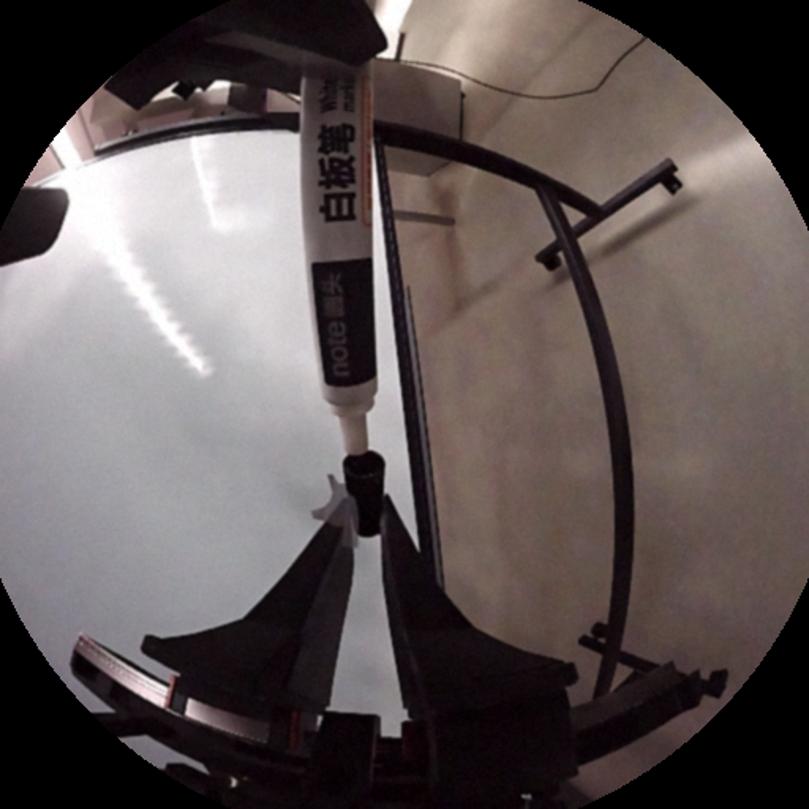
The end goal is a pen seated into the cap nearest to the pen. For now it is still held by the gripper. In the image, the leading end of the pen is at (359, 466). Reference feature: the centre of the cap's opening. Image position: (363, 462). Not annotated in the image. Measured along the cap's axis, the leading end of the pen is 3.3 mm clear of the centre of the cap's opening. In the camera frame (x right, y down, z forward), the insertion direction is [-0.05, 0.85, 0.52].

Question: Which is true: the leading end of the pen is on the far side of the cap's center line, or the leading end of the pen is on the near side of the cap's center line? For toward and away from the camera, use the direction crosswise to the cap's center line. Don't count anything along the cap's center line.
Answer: Near side
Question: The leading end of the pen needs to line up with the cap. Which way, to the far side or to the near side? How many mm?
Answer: Far side, 5.0 mm
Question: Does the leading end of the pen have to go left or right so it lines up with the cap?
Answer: Right
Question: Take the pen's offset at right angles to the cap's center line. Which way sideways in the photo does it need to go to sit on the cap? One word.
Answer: right
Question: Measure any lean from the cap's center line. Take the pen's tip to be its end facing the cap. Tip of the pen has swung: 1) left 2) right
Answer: 2
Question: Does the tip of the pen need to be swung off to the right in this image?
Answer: No.
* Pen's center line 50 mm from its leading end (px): (341, 302)
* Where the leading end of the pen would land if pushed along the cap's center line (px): (359, 473)
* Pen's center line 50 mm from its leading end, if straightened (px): (354, 301)
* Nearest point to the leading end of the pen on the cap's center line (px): (363, 455)
